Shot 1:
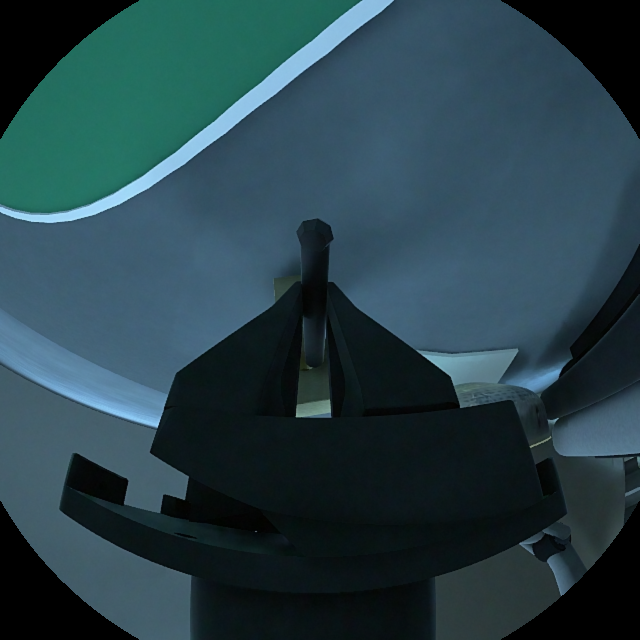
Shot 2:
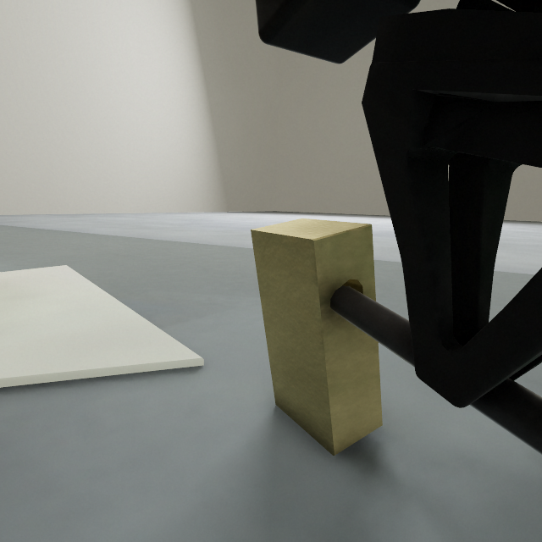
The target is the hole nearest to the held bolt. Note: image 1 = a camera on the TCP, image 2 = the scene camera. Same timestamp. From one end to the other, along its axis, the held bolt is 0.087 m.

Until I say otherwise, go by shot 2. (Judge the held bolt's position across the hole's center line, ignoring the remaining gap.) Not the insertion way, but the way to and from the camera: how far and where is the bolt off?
6 mm too close to the camera
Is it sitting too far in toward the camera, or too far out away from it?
Too far in toward the camera
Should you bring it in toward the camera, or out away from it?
Out away from it
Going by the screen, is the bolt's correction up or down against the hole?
The correction is up on the screen.
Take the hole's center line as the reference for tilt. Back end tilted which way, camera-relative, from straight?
Away from the camera.
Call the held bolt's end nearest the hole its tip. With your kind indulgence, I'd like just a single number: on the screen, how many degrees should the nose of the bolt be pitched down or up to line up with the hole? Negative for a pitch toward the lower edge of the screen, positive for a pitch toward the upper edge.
-10.5°
